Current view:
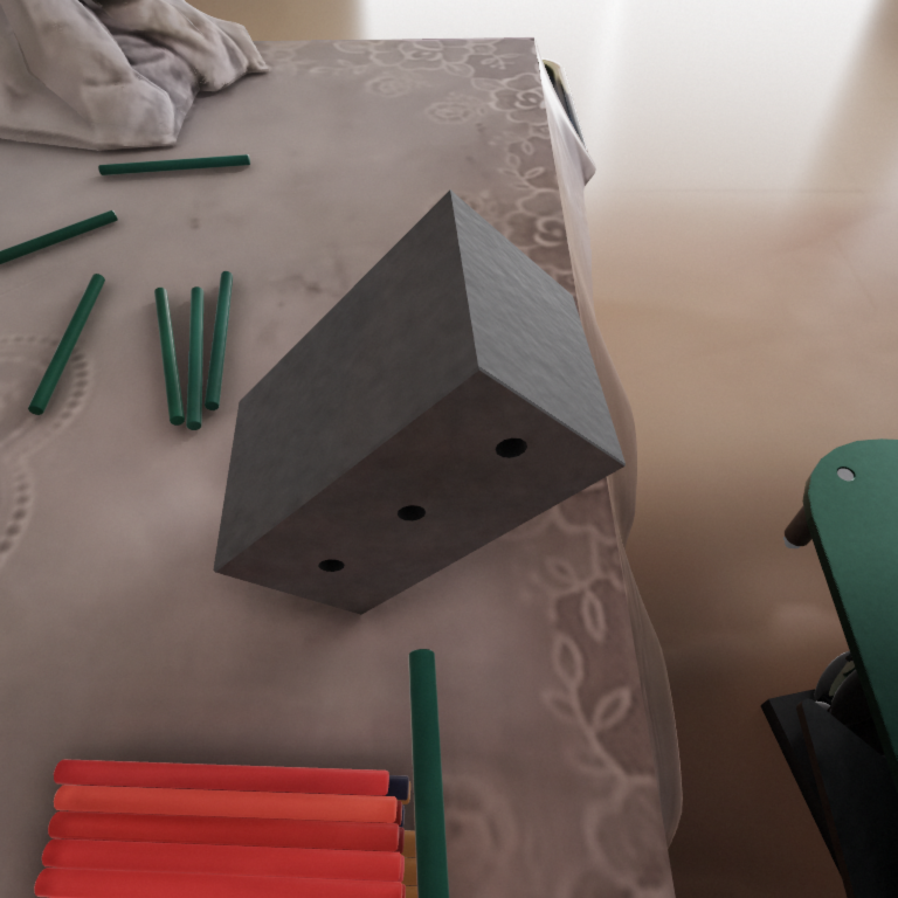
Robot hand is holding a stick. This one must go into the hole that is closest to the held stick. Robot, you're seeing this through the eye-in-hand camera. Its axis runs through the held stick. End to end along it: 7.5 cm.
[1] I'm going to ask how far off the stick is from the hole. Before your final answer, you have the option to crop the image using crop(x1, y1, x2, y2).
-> crop(140, 420, 590, 870)
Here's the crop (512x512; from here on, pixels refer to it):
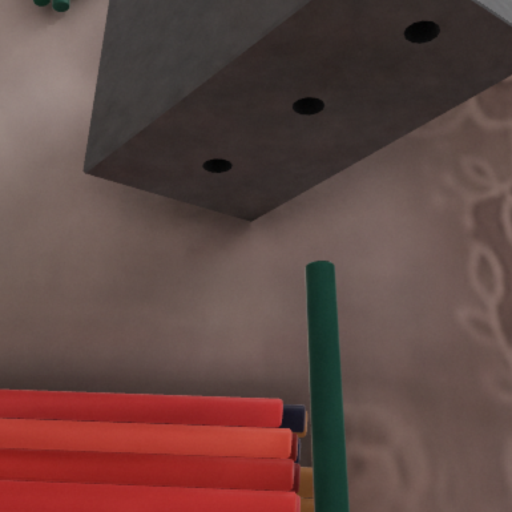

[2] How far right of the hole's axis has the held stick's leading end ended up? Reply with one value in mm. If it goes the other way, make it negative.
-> 0

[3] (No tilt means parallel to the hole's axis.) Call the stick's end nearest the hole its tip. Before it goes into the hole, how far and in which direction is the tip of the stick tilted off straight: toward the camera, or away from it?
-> 5° toward the camera

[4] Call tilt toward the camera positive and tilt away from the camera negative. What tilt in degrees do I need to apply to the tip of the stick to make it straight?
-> -5°

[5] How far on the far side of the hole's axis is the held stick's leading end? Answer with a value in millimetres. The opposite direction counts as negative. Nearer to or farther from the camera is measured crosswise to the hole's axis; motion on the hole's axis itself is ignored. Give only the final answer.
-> 0

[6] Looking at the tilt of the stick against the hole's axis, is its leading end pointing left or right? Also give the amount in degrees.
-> right, 1°

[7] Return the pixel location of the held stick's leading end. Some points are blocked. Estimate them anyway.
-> [319, 264]

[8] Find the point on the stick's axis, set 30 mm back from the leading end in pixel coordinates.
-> [329, 471]

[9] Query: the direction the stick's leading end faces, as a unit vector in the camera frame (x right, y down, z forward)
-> [-0.07, -0.84, 0.54]

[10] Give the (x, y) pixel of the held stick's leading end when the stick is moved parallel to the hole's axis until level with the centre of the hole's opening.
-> [310, 106]

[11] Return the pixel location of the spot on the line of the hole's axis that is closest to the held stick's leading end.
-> [317, 264]
